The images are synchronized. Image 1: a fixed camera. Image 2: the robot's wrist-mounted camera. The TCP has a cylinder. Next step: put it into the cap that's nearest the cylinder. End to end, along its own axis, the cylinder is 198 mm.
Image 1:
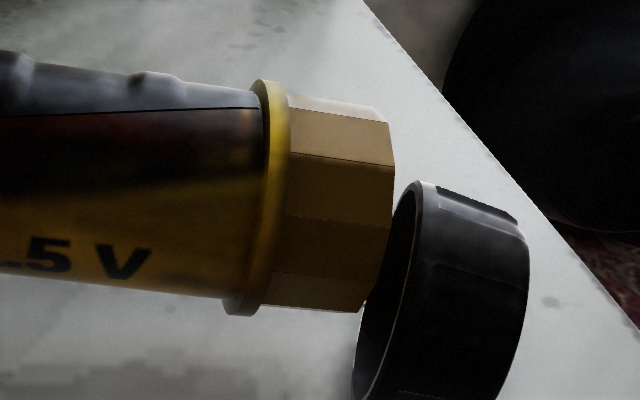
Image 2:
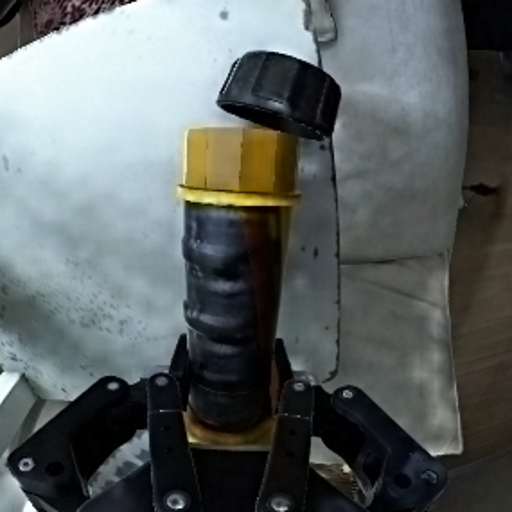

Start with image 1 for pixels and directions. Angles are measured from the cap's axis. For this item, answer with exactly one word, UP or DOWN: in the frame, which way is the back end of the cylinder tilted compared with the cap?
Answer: DOWN
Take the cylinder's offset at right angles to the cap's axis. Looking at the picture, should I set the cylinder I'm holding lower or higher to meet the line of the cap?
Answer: lower
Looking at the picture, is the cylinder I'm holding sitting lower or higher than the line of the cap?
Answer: higher
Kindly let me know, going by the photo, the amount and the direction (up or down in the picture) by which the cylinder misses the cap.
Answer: Up, 16 mm
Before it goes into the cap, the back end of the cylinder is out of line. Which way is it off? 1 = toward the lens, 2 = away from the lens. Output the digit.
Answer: 1
